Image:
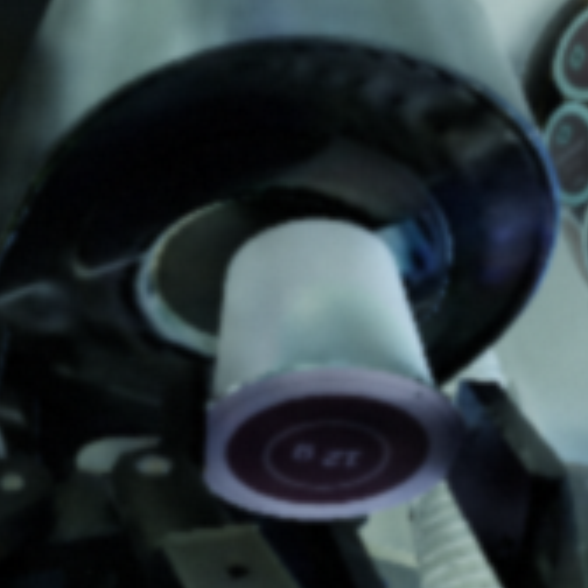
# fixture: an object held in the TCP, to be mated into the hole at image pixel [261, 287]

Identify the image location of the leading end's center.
[310, 278]

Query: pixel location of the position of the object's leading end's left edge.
[226, 285]

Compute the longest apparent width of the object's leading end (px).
171 px

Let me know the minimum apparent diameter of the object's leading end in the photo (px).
115 px

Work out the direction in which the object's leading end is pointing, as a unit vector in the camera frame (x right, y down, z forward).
[0.02, -0.72, 0.69]

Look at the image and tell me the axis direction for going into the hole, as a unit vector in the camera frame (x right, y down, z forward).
[0.00, -0.73, 0.69]

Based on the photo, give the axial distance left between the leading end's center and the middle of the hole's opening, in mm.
4 mm

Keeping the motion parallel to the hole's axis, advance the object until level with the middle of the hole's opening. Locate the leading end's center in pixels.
[308, 264]

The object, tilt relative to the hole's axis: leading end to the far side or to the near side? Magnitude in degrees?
0 deg

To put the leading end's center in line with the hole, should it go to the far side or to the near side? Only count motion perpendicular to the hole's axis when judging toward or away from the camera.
far side

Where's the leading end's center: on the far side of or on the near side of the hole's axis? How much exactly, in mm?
near side, 6 mm
